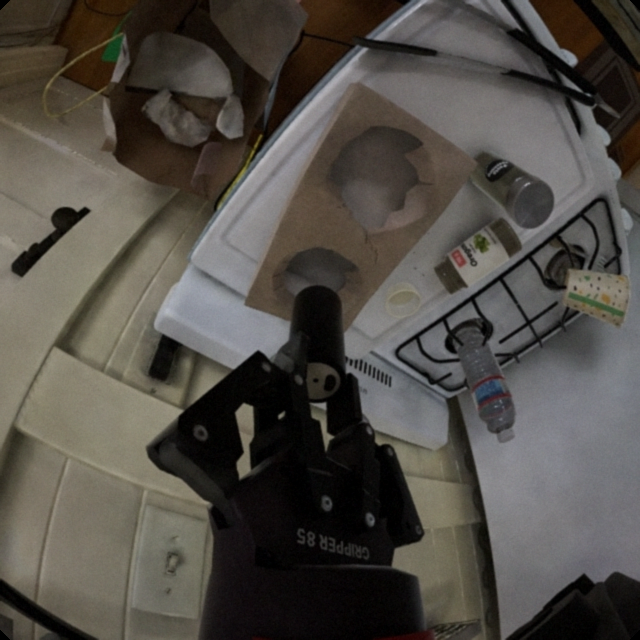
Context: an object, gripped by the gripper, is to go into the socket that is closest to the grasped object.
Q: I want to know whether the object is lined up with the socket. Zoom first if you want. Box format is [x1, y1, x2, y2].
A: [110, 150, 390, 430]
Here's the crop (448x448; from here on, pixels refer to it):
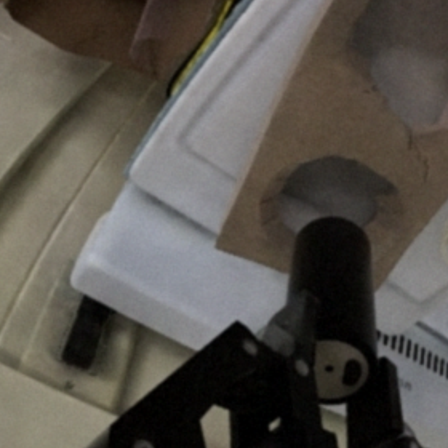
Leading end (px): (332, 250)
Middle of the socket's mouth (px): (332, 217)
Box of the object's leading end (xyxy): [293, 215, 370, 283]
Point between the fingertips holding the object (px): (333, 341)
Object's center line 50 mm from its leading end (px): (330, 306)
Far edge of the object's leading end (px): (331, 283)
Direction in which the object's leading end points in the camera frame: [0.01, -0.52, 0.86]
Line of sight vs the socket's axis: 38°
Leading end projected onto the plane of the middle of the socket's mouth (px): (332, 219)
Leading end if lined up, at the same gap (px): (332, 249)
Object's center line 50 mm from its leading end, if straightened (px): (332, 325)
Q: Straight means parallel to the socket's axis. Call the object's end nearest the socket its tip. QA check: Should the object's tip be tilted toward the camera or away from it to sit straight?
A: The tip should be tilted 13° toward the camera.
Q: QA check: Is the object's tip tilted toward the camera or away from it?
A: The tip is tilted 13° away from the camera.
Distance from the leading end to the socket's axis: 1.1 mm
